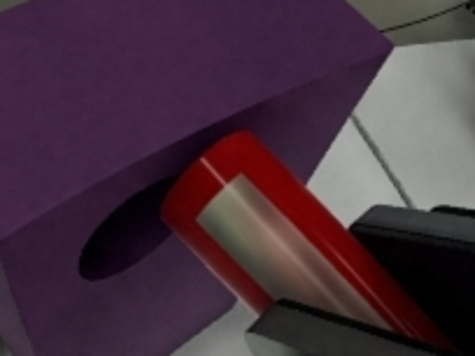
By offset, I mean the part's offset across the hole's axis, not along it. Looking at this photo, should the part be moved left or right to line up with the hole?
It should be moved left.
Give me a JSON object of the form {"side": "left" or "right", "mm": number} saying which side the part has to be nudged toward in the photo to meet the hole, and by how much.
{"side": "left", "mm": 11.3}
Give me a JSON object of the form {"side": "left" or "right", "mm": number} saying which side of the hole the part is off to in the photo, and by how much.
{"side": "right", "mm": 11.3}
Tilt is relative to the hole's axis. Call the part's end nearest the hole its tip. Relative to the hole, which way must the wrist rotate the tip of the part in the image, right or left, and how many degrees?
Right, 4 degrees
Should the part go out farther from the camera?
Yes
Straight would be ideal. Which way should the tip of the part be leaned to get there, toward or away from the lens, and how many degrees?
Away from the lens, 6°
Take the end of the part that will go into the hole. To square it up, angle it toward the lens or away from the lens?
Away from the lens
